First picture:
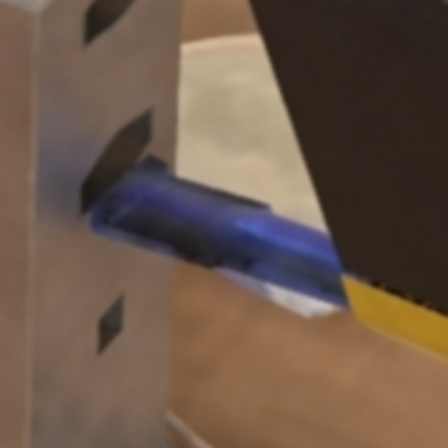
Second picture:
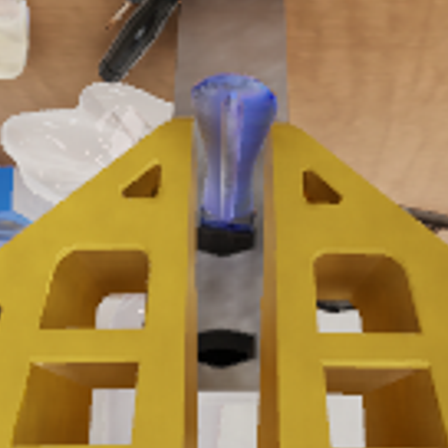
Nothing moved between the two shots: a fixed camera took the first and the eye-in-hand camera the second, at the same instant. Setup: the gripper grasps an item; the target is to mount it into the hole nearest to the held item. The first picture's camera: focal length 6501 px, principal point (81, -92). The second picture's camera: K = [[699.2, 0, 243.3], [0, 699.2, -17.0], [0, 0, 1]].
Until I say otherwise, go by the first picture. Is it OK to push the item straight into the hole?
Not yet. Tilt the item's tail end 2° toward the bottom of the picture and 2° further from the camera, pivoting on its leading end. Move the item 2.7 mm toward the top of the picture and 1.5 mm nearer to the camera. Then push it straight in.
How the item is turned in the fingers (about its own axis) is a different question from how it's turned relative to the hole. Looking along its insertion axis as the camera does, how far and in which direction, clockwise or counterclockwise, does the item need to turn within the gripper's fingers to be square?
It needs to turn 7° counterclockwise in the fingers.
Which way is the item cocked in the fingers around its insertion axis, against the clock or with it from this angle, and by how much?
With the clock, 7°
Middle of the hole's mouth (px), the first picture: (115, 160)
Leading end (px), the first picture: (118, 192)
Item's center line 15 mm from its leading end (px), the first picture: (257, 239)
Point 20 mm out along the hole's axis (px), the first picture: (301, 233)
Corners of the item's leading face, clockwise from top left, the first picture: (88, 205), (148, 152), (147, 178), (87, 232)
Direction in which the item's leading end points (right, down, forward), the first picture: [-0.86, -0.28, 0.42]
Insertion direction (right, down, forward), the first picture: [-0.86, -0.32, 0.39]
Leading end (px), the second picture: (226, 224)
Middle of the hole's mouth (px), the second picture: (222, 239)
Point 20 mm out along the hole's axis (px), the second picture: (223, 214)
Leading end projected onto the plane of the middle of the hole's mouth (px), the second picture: (226, 225)
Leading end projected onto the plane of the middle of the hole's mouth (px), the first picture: (110, 188)
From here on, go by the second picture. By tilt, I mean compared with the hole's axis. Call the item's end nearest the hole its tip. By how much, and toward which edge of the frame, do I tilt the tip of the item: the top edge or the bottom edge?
3° toward the bottom edge
